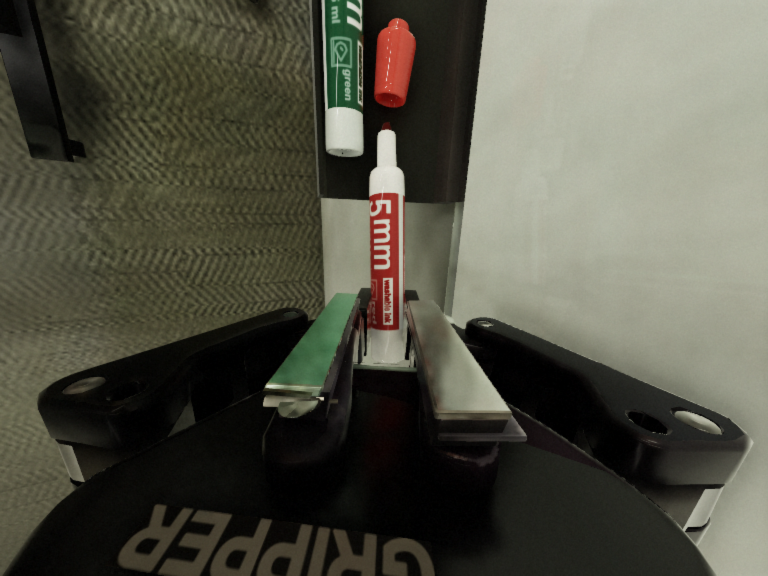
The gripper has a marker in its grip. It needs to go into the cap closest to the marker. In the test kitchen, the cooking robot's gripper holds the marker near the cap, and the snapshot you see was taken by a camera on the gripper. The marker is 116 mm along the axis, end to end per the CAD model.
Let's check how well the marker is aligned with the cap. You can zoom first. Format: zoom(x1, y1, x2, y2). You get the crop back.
zoom(290, 50, 460, 220)
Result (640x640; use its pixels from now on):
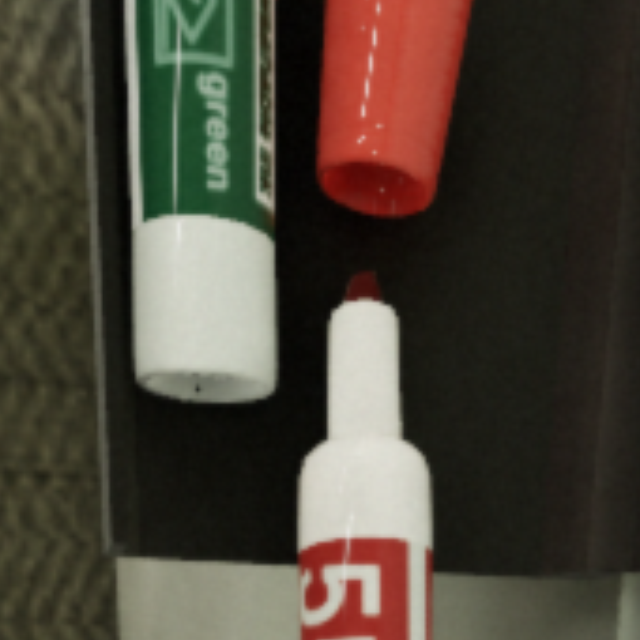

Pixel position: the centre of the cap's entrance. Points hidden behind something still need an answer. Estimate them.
(375, 189)

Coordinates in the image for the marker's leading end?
(363, 275)

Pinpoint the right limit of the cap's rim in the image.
(426, 198)

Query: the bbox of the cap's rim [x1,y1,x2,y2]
[323, 162, 426, 214]

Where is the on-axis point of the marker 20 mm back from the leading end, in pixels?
(364, 437)

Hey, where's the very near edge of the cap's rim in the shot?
(378, 163)

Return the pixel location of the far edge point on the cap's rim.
(372, 213)

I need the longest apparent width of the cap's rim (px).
104

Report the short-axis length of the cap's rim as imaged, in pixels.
49

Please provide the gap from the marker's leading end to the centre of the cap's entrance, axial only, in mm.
11.6

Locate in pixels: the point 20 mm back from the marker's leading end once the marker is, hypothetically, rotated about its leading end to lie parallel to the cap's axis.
(342, 443)

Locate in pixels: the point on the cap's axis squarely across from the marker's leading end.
(363, 289)

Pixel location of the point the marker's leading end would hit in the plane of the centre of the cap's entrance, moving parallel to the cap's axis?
(375, 171)

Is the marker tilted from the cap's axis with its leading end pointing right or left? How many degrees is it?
8° left

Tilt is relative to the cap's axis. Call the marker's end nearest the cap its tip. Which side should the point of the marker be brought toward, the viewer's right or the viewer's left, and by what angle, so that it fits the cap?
The viewer's right, 8°

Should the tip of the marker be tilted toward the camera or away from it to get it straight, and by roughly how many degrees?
Toward the camera, 10°

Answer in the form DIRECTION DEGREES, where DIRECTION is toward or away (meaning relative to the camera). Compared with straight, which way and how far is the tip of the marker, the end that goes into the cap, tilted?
away 10

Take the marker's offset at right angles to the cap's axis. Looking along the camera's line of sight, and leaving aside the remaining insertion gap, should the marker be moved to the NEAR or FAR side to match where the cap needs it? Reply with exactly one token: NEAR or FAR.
FAR

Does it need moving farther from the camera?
Yes.
